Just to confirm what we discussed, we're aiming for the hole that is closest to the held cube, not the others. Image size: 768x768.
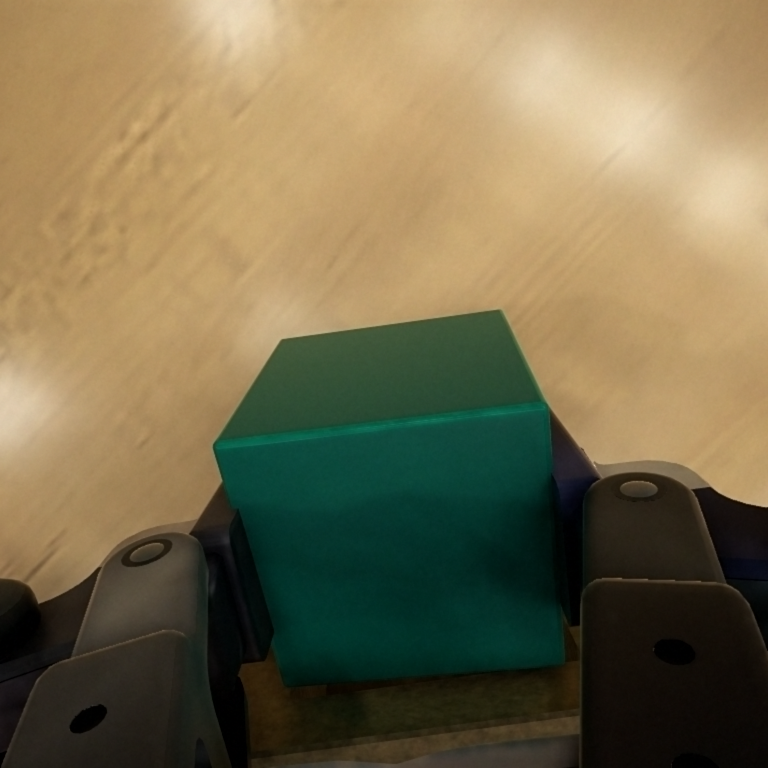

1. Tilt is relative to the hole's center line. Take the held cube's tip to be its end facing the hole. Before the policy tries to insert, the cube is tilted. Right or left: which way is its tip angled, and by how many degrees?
Right, 2 degrees
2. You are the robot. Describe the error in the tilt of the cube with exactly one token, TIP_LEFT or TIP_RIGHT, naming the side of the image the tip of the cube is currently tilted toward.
TIP_RIGHT
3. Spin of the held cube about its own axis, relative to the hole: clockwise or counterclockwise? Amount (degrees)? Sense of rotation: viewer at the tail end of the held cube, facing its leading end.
Clockwise, 6 deg
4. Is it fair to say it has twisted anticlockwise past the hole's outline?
No
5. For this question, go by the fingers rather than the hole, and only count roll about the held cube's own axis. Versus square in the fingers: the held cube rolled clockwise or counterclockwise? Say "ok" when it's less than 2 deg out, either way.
Clockwise
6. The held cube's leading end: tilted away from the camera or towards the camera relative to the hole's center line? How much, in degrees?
Away, 6 deg
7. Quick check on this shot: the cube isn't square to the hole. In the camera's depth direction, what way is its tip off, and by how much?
Away from the camera, 6°
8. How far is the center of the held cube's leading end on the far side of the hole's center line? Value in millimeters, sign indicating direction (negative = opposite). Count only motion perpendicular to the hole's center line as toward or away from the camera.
-2.1
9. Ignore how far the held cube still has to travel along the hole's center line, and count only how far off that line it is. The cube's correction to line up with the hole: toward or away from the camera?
Away
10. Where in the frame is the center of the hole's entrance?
(422, 590)
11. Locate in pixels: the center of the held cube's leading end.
(420, 581)
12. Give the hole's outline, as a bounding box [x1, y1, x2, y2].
[289, 515, 584, 700]
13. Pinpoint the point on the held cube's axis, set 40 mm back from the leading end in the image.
(389, 389)
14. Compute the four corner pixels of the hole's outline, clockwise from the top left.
(312, 542), (513, 515), (584, 661), (289, 700)
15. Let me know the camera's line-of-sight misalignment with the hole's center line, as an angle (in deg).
55 deg
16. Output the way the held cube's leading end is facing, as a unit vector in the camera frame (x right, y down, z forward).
[0.15, 0.92, 0.37]
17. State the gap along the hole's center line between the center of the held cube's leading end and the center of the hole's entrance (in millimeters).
3.5 mm
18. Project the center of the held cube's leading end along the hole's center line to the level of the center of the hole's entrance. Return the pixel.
(422, 597)
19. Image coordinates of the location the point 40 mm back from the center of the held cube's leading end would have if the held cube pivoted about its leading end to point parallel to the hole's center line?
(394, 380)
